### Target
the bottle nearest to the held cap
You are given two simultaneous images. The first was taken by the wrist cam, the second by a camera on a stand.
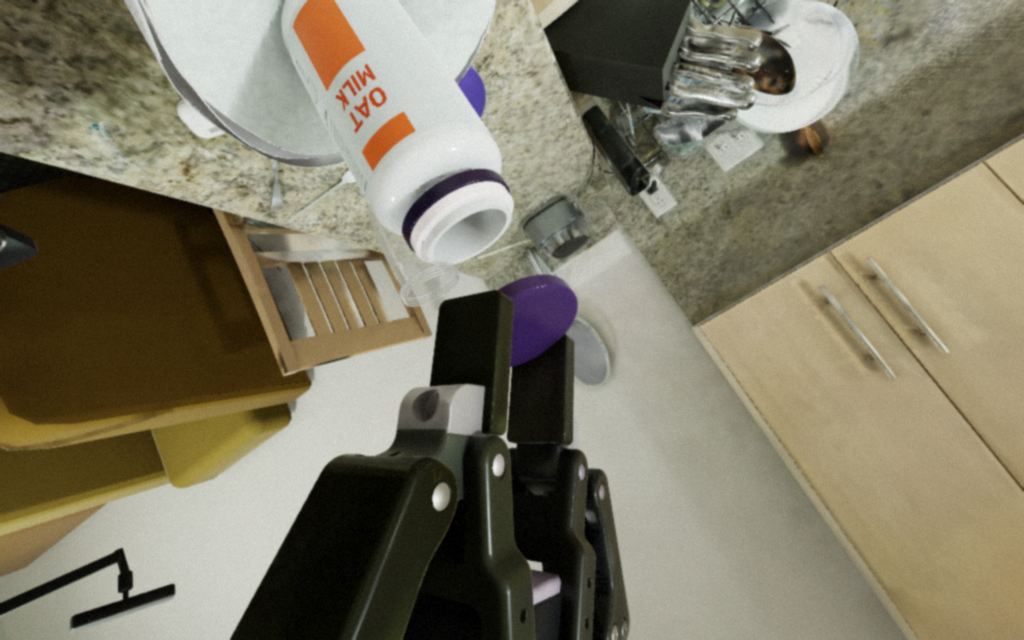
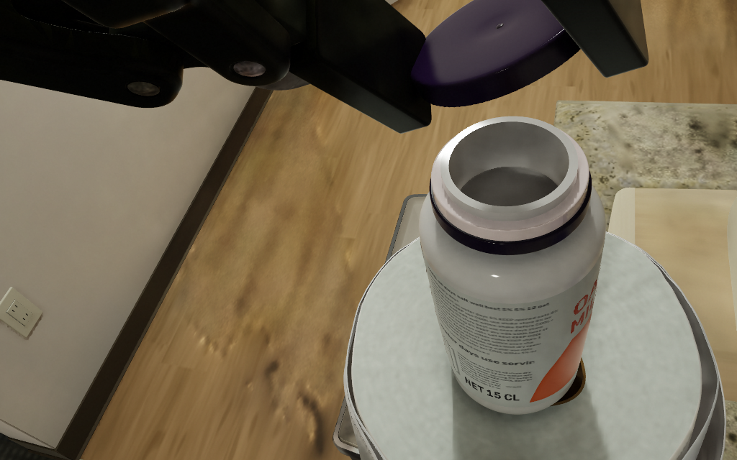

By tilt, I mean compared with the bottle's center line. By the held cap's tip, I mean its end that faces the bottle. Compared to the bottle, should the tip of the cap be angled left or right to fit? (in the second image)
Left.
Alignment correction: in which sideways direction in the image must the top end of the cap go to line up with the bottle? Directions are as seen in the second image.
Right
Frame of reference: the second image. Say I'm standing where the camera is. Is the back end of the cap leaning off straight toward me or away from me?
Away
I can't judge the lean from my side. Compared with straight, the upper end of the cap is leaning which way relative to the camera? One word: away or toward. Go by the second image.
away
